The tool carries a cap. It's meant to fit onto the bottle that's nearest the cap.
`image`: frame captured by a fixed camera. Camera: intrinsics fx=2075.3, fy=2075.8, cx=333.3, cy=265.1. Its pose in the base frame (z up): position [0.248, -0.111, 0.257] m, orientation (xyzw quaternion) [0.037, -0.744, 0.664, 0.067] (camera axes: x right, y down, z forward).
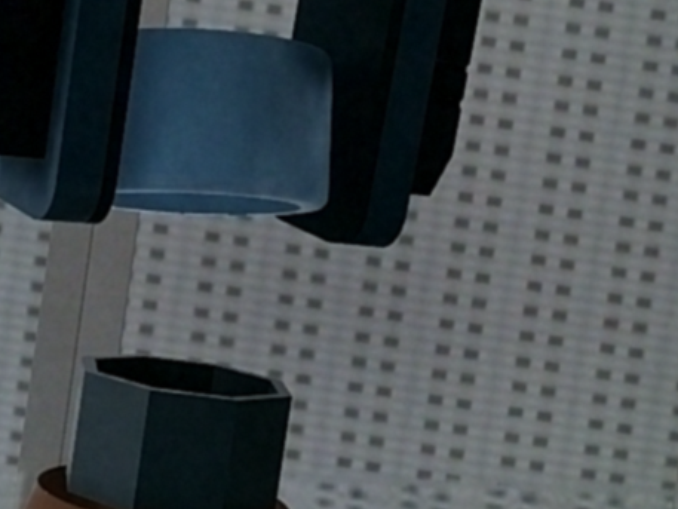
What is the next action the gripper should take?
Tilt the cap's tail end 6° right and 11° to the near side, pivoting on its leading end. Move the cap 1.8 mm right and 3.0 mm to the near side. Then push it straight on.

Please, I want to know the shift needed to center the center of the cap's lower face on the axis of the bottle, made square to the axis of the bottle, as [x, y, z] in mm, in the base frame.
[-1.9, 2.9, 0.0]

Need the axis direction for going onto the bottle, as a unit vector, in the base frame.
[0.00, 0.00, -1.00]

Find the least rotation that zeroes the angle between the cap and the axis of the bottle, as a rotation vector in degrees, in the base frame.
[-10, -6, 0]

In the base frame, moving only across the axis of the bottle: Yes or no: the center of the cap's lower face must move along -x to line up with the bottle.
yes

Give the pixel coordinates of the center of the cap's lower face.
(193, 203)

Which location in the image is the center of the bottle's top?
(186, 375)

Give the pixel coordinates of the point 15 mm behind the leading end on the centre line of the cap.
(199, 69)

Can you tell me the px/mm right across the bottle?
9.1

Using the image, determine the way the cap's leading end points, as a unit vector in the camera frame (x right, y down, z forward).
[-0.03, 1.00, -0.07]

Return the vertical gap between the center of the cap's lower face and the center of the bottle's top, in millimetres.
18.6 mm

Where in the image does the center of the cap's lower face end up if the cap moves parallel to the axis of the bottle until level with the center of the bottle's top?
(170, 368)
